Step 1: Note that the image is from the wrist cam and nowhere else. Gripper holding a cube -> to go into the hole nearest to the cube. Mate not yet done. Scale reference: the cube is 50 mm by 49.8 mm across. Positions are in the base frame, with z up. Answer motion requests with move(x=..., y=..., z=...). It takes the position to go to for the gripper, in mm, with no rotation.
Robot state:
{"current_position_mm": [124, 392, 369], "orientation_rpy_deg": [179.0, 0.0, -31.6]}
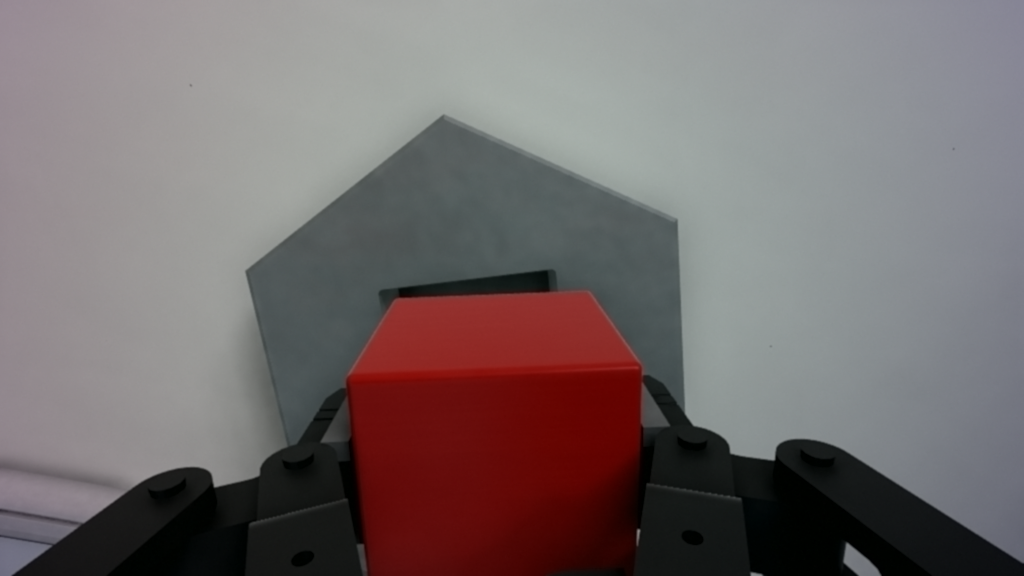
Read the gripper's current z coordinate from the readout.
369 mm
